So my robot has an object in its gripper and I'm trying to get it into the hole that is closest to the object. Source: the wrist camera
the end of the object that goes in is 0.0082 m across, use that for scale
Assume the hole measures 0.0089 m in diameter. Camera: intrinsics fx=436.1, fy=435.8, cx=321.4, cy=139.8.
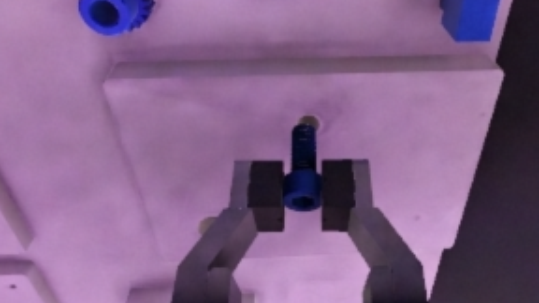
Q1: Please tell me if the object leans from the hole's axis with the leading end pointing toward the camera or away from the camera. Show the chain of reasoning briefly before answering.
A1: Leading end at [303, 130]
20 mm back along its center line: [302, 180]
If it were straight, that would be at [306, 169]
The difference has a component of 12.8 px away from the camera
At about 2.45 px/mm, that's 12.8 / 2.45 = 5.2 mm
Its back end leans asin(5.2 / 20) = 15° that way, so its leading end points toward the camera
So: Toward
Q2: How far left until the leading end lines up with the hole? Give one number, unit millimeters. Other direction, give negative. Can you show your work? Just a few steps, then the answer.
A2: Leading end at [303, 130], hole at [308, 124]
Gap along the axis ≈ 23.6 mm
Pushed straight in, it lands at [301, 94]
Its miss has a component of 5.0 px left
Scale that way ≈ 2.56 px/mm
Offset = 5.0 / 2.56 = 2.0 mm
So: -2.0
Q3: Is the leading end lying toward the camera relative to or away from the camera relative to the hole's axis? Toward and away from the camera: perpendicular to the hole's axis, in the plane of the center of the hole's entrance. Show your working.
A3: Leading end at [303, 130], hole at [308, 124]
Gap along the axis ≈ 23.6 mm
Pushed straight in, it lands at [301, 94]
Its miss has a component of 31.2 px toward the camera
Scale that way ≈ 2.14 px/mm
Offset = 31.2 / 2.14 = 14.6 mm
So: Toward
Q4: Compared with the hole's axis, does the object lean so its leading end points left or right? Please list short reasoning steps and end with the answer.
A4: Leading end at [303, 130]
20 mm back along its center line: [302, 180]
If it were straight, that would be at [306, 169]
The difference has a component of 4.6 px left
At about 3.27 px/mm, that's 4.6 / 3.27 = 1.4 mm
Its back end leans asin(1.4 / 20) = 4° that way, so its leading end points right
So: Right
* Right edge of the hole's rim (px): [319, 124]
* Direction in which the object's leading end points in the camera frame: [-0.01, -0.79, 0.61]
